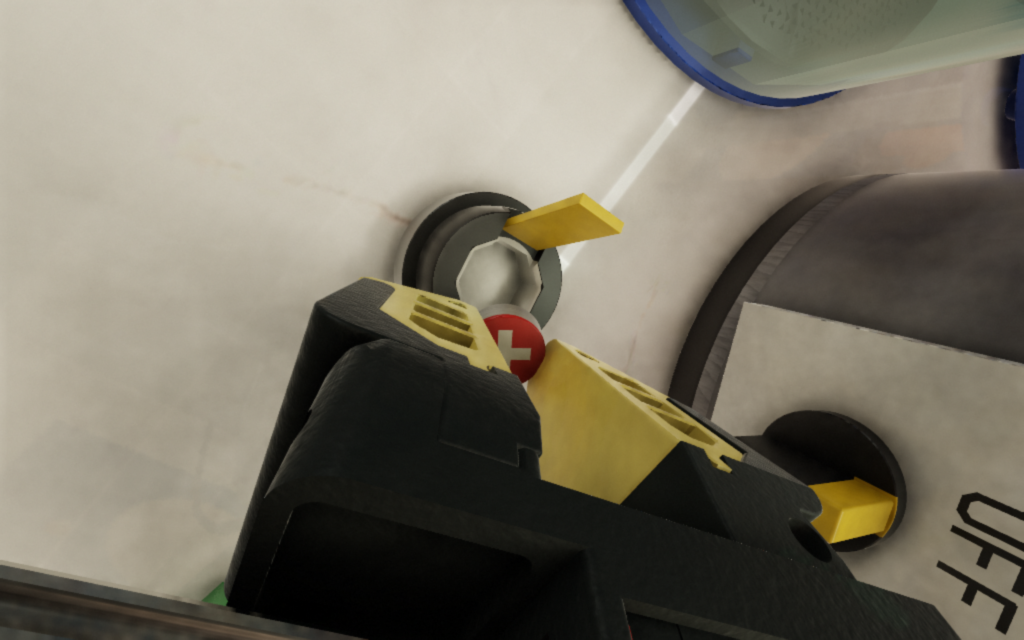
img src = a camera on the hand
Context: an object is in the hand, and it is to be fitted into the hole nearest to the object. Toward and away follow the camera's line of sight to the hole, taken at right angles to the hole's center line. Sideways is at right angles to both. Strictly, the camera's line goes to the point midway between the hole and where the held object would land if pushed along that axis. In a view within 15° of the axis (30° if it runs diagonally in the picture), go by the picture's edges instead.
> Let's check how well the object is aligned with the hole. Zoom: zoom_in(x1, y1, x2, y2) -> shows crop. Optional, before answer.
zoom_in(320, 90, 660, 430)
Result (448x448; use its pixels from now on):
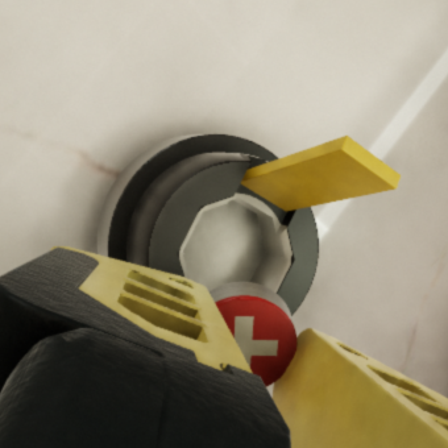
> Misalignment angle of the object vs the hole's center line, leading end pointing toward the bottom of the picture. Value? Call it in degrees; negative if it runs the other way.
-20
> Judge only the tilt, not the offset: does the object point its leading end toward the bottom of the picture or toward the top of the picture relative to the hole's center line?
Up
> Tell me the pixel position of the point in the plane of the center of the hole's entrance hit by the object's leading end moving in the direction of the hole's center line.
[225, 318]
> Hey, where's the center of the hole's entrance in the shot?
[235, 264]
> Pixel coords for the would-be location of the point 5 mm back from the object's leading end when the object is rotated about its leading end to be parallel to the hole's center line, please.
[250, 335]
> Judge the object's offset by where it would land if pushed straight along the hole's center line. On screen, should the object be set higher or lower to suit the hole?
higher
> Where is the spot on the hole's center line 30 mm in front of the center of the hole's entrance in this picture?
[302, 295]
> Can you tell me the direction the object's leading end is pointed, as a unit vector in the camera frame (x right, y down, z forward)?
[-0.06, -0.44, 0.90]
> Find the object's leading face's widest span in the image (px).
104 px
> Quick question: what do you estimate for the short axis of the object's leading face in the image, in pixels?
91 px
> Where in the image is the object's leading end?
[240, 328]
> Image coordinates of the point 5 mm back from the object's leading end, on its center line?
[241, 340]
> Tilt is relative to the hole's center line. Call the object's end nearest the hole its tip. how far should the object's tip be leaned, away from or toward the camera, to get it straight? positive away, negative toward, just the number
-12°
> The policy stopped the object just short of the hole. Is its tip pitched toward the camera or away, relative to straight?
Its tip is pitched away from the camera.
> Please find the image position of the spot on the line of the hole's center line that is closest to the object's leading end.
[250, 271]
